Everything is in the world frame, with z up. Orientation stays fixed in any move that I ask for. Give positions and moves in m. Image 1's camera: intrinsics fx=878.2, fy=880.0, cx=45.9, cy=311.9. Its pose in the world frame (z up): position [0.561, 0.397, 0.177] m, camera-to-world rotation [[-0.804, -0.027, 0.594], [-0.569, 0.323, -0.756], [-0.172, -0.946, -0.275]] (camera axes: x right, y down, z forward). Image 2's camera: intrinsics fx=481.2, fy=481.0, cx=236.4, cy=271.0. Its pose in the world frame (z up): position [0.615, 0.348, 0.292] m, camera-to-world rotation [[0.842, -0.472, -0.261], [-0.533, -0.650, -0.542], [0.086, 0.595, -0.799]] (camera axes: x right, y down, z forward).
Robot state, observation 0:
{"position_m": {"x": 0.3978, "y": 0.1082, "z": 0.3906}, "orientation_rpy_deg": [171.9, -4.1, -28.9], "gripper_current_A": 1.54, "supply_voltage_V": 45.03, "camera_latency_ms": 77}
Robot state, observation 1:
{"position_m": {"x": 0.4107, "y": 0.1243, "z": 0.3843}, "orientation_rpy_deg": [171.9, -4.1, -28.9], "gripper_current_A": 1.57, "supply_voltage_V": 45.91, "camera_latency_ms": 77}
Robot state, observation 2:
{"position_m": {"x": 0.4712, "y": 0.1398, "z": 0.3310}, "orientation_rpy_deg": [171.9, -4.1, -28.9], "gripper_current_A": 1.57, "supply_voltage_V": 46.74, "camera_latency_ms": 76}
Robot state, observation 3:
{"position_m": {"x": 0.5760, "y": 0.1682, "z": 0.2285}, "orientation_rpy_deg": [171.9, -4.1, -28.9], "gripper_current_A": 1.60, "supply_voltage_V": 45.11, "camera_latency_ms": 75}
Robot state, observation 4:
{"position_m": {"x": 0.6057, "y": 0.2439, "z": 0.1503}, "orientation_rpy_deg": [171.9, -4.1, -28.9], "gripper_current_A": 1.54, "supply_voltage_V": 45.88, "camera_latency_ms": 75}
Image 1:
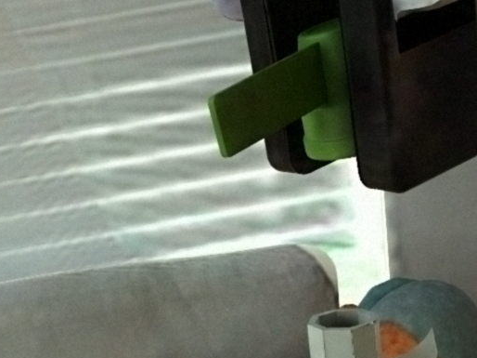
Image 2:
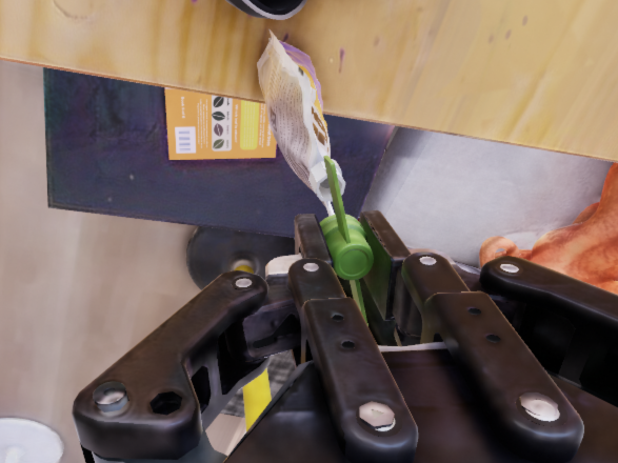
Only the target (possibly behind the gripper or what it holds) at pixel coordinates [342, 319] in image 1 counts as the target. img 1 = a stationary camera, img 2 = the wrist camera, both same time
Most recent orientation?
[171.9, -4.1, -28.9]
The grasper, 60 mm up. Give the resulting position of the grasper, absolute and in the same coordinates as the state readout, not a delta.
{"x": 0.6057, "y": 0.2439, "z": 0.2103}
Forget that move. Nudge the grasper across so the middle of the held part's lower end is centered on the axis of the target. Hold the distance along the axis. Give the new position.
{"x": 0.6115, "y": 0.2437, "z": 0.1503}
